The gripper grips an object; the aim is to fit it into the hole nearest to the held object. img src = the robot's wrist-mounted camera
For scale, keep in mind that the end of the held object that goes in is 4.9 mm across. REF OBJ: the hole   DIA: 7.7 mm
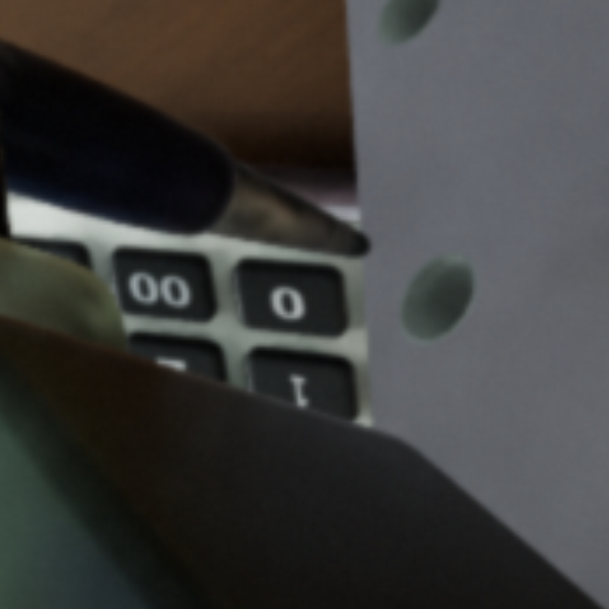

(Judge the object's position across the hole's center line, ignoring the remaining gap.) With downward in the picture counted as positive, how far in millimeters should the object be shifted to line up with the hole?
+0.8 mm
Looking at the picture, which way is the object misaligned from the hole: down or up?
Up
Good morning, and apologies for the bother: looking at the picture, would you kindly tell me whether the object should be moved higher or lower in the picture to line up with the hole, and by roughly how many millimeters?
Lower, by 0.8 mm
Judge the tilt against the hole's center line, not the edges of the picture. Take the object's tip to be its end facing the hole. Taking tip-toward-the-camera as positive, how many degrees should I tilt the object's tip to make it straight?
8 degrees
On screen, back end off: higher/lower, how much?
Lower, 7°
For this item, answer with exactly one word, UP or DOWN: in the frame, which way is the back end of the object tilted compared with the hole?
DOWN
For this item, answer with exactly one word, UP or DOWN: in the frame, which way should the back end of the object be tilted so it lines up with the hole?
UP
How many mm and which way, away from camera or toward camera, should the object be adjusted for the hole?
1.7 mm away from the camera.
